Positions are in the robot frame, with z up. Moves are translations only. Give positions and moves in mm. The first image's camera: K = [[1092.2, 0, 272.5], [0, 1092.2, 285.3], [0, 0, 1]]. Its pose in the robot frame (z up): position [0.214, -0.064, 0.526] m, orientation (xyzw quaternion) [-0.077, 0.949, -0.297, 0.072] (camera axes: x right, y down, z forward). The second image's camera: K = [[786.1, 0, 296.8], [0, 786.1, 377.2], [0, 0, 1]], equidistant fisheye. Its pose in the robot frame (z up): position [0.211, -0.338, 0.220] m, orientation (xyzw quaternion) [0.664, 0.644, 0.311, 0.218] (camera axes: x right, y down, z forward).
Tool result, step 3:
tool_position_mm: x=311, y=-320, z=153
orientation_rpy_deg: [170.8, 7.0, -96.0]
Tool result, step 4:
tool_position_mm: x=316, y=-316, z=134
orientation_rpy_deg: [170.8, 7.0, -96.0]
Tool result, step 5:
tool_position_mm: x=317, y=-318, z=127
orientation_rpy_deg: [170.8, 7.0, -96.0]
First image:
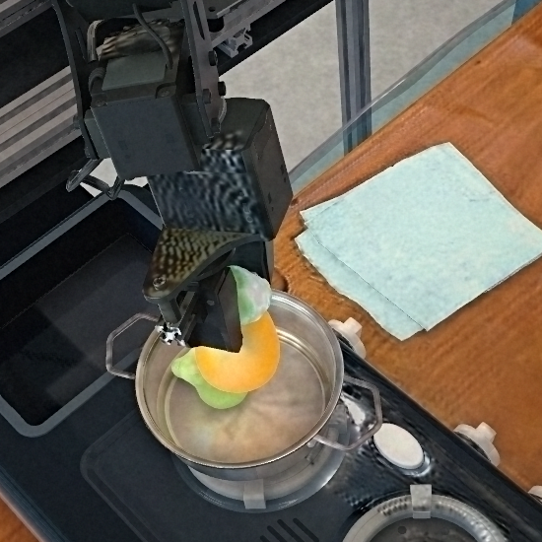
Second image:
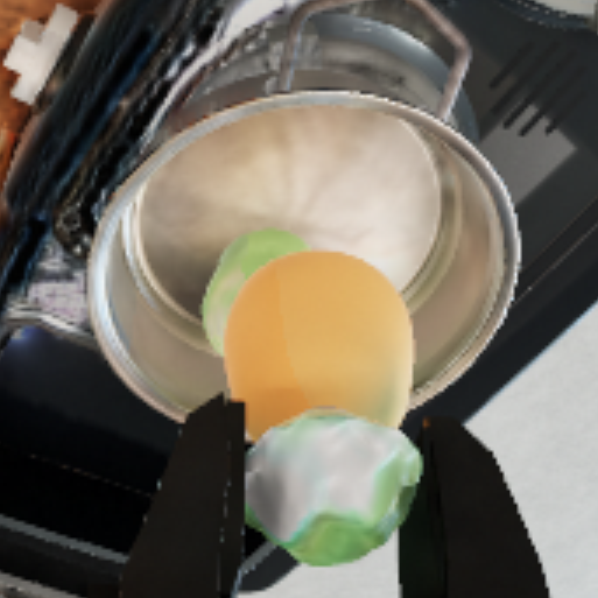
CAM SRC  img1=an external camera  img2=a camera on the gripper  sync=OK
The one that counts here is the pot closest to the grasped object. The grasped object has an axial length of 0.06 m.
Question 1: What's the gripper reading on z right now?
127

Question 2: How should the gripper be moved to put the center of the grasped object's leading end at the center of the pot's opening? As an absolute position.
x=318, y=-318, z=118

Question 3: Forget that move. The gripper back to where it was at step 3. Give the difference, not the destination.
x=-6, y=-2, z=26

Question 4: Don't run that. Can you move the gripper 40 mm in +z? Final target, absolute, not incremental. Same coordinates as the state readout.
x=317, y=-318, z=167
